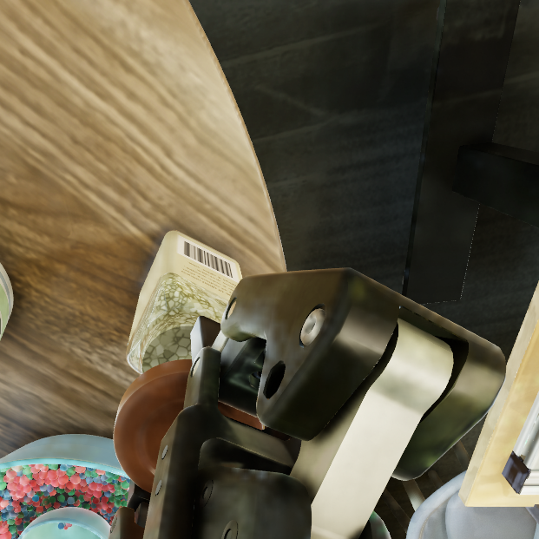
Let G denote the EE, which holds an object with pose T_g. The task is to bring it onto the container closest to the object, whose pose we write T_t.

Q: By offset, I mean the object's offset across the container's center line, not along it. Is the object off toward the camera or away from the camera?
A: away from the camera

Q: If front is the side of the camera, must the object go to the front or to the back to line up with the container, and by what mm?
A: To the front, 2.1 mm.

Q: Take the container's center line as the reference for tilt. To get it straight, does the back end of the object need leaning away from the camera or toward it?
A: Away from the camera

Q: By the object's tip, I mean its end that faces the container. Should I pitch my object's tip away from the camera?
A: No.

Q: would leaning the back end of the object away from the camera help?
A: yes
